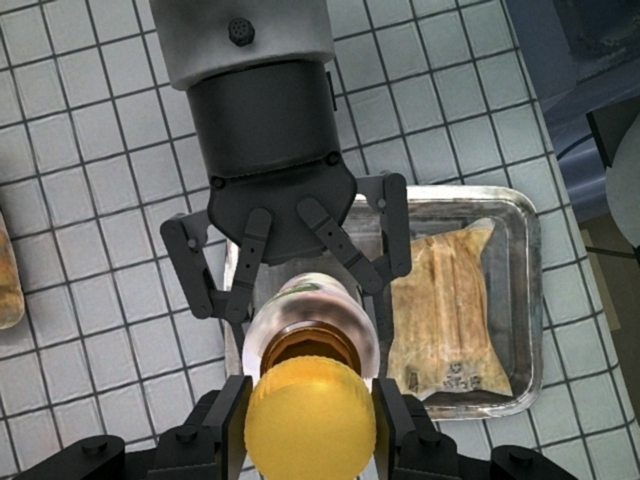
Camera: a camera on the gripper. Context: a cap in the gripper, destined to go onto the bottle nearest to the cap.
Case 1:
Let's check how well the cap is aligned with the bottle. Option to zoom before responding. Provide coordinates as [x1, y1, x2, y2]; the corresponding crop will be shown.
[230, 260, 450, 480]
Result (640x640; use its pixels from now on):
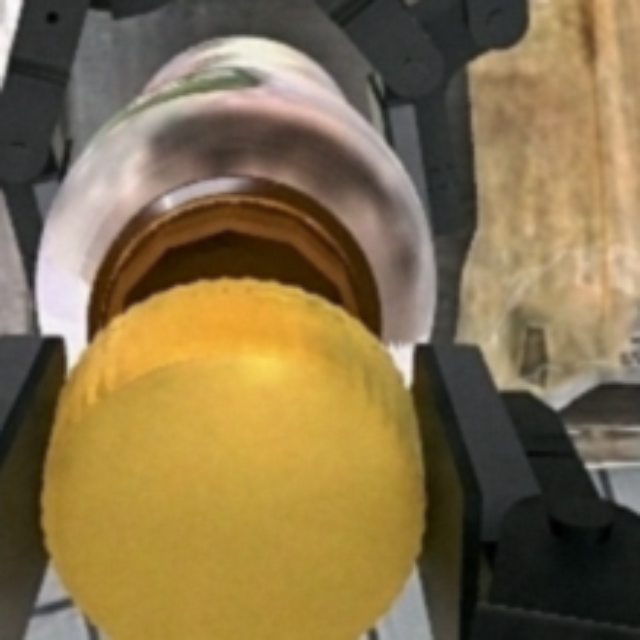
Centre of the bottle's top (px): (233, 354)
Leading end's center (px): (236, 442)
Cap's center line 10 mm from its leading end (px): (233, 501)
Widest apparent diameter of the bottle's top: 273 px
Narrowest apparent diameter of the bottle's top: 264 px
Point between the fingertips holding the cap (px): (236, 446)
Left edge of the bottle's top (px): (98, 350)
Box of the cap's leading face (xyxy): [53, 276, 418, 598]
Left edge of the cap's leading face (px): (53, 437)
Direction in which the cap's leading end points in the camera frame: [0.00, -0.24, 0.97]
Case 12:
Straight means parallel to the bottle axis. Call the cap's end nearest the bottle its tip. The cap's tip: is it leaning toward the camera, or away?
toward
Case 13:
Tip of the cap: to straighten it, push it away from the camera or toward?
Away
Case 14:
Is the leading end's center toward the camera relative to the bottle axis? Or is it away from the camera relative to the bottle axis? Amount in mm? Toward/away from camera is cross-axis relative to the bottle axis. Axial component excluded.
Away, 3.2 mm
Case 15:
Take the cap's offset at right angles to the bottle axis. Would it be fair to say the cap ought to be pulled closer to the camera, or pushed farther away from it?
pulled
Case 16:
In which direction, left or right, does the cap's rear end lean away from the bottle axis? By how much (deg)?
0°
